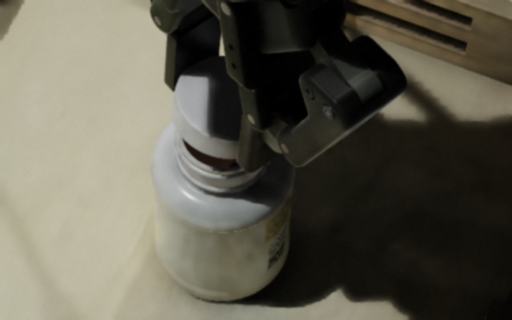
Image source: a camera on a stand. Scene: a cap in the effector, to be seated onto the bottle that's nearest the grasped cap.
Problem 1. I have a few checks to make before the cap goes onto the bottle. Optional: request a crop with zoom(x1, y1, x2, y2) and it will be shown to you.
zoom(100, 30, 300, 230)
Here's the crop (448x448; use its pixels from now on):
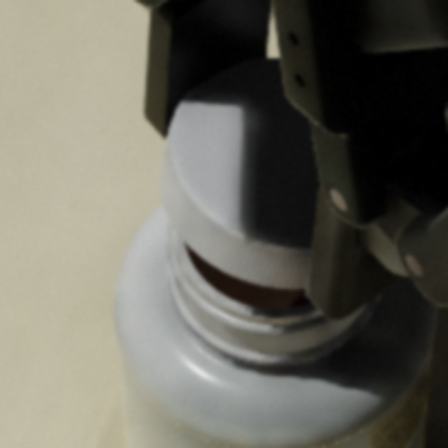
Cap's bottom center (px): (277,191)
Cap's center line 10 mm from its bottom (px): (288,155)
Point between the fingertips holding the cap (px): (286,191)
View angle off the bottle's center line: 29 degrees
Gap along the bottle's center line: 12 mm
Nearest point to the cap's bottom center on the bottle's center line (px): (276,192)
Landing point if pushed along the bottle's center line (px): (277,225)
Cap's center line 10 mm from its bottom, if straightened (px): (277,161)

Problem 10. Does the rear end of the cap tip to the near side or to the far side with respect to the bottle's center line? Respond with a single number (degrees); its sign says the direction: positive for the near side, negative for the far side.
-8

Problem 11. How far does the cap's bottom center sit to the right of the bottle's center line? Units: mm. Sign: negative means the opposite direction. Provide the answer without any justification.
0
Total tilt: 13 degrees
